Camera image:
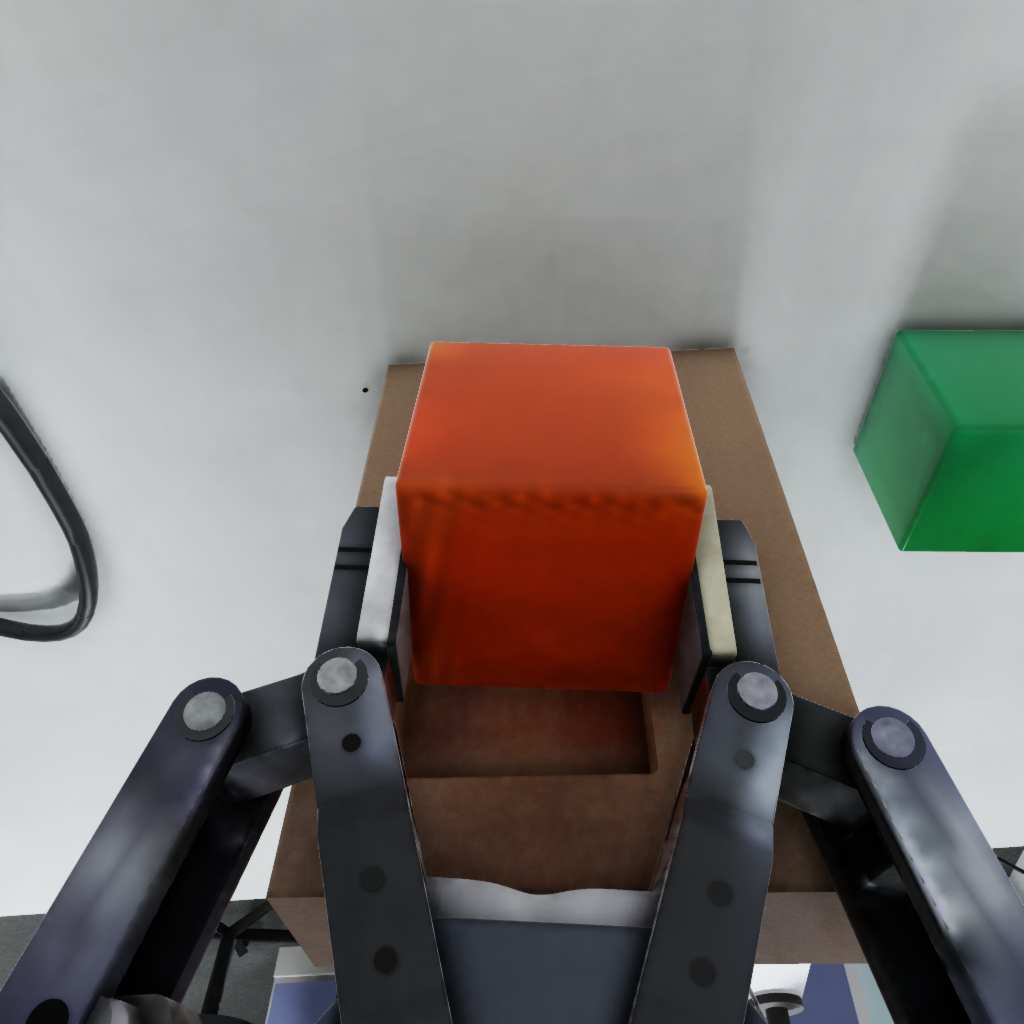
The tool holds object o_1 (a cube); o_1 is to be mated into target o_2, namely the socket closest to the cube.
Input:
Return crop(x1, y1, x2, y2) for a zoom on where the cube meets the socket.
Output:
crop(250, 370, 790, 910)
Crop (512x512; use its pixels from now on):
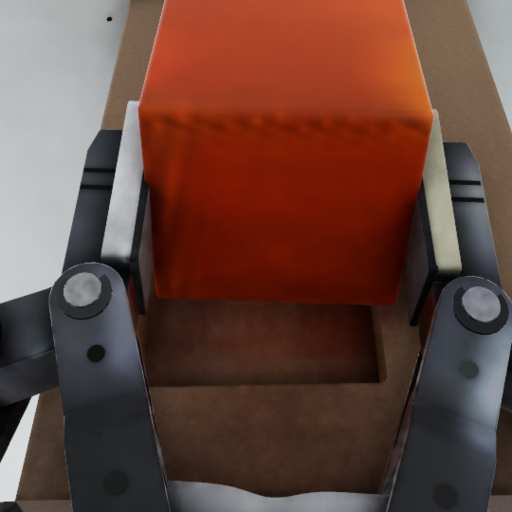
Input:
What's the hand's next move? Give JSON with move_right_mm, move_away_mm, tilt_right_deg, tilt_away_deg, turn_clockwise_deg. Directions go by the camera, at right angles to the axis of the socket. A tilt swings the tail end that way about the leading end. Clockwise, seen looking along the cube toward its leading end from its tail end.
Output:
{"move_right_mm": -5.6, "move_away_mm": -10.6, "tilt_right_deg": -5, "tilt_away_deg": -5, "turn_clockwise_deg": -1}
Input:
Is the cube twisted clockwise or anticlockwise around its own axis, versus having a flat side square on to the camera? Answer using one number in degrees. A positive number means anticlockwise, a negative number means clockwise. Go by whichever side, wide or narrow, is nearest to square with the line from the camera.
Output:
1.6
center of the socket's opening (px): (256, 275)
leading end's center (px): (276, 218)
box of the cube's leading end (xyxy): [155, 146, 396, 308]
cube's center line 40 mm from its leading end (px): (283, 73)
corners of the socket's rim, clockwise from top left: (153, 191), (362, 184), (388, 382), (126, 387)
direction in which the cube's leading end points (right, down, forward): [-0.01, 0.78, 0.62]
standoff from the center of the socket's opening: 6.8 mm
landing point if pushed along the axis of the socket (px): (277, 236)
